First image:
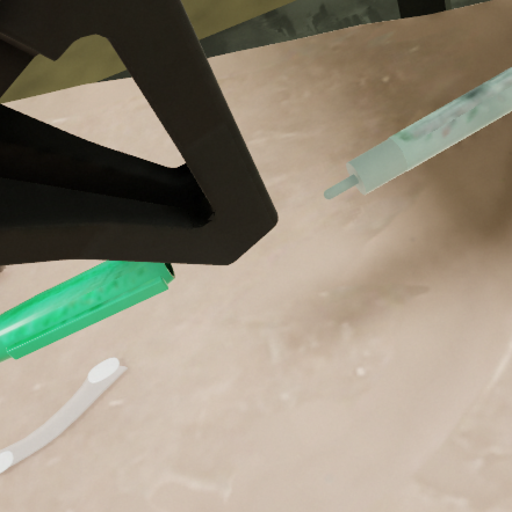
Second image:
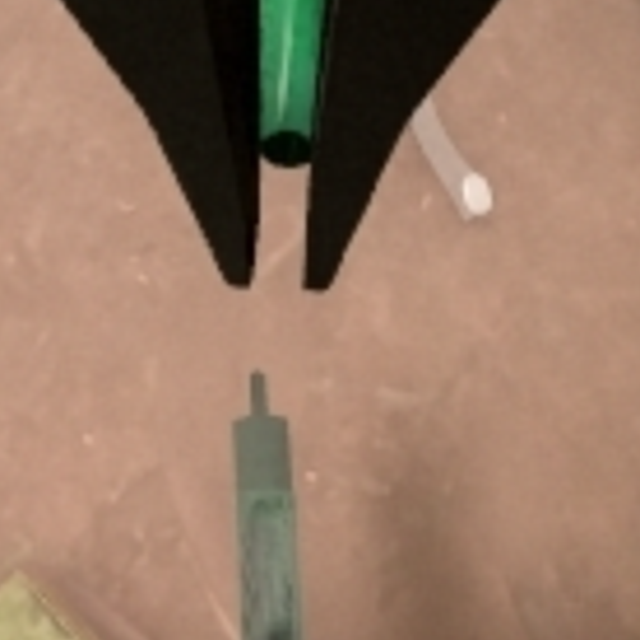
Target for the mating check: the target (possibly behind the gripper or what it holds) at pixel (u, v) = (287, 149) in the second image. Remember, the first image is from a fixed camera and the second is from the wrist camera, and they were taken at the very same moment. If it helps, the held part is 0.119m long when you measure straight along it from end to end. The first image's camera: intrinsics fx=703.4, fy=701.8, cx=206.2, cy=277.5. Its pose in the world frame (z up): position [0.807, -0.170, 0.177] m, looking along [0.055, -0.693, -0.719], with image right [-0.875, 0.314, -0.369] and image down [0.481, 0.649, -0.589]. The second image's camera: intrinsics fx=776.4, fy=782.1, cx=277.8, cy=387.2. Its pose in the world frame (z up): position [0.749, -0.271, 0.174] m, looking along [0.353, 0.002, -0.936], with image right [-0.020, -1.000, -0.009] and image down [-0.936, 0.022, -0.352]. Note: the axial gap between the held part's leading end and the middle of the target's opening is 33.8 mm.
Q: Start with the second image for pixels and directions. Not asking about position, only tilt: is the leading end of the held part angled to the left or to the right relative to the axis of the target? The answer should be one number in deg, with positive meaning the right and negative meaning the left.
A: -6.8

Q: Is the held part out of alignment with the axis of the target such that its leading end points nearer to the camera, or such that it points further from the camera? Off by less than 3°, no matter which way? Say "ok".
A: ok

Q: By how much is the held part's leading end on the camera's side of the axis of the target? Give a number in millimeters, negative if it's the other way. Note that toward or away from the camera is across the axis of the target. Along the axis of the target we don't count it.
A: -1.7

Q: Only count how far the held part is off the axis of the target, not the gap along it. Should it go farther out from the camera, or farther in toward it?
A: Farther in toward the camera, 1.7 mm.

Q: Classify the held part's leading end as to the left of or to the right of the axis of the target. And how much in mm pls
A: left, 2.0 mm

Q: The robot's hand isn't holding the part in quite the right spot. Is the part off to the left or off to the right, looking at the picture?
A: It's off to the left.
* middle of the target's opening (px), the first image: [165, 259]
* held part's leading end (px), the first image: [324, 197]
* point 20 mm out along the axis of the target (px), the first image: [255, 215]
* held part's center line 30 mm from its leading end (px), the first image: [457, 120]
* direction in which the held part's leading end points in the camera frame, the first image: [-0.87, 0.50, 0.02]
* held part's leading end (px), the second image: [257, 371]
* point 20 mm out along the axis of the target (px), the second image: [279, 272]
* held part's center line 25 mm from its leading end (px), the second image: [267, 565]
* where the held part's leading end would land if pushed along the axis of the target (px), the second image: [272, 155]
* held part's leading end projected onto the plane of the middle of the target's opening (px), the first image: [171, 271]

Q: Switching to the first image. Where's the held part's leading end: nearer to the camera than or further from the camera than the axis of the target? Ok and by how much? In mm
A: nearer, 0.4 mm

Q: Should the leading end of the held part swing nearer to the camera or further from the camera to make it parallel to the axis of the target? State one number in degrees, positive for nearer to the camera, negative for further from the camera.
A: -5.3

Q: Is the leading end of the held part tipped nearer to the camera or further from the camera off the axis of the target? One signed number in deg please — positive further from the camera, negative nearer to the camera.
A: -5.3
